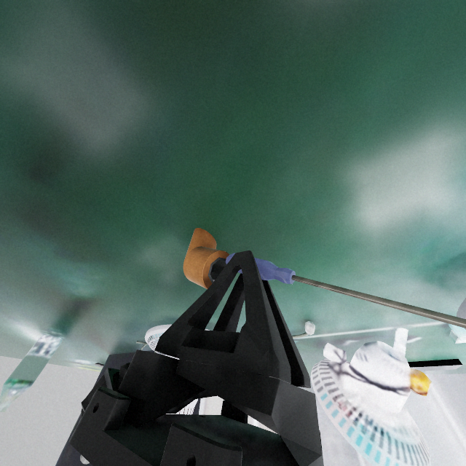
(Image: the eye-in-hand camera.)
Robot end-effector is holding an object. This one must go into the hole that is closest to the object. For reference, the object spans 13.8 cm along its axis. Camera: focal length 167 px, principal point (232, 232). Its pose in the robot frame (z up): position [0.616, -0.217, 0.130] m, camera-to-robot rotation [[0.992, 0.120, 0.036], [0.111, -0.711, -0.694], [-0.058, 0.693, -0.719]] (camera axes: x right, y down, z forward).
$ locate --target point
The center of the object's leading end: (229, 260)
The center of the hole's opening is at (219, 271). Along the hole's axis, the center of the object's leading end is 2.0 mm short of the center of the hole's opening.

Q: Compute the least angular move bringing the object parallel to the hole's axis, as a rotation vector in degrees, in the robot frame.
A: [0, 0, 1]

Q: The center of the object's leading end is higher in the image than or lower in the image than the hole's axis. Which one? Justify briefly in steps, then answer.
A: Leading end at (229, 260), hole at (219, 271)
Gap along the axis ≈ 2.0 mm
Pushed straight in, it lands at (228, 260)
Its miss has a component of 12.9 px toward the top of the picture
Scale that way ≈ 1.16 px/mm
Offset = 12.9 / 1.16 = 11.1 mm
=> Higher

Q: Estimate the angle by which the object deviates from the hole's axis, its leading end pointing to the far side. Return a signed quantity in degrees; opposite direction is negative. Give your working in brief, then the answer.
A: If it were straight, the object would be seen about 46° from end-on
It's seen about 47° from end-on
Its back end leans 47 - 46 = 1° to the far side, so its leading end points to the near side
=> -1

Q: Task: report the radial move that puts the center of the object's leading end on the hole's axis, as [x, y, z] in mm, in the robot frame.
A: [-6.3, -2.2, 10.8]

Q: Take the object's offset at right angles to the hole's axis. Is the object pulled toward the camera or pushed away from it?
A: pushed

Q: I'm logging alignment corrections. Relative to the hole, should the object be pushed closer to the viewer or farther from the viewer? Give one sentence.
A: It should be pushed closer to the viewer.
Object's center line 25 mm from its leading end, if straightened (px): (251, 266)
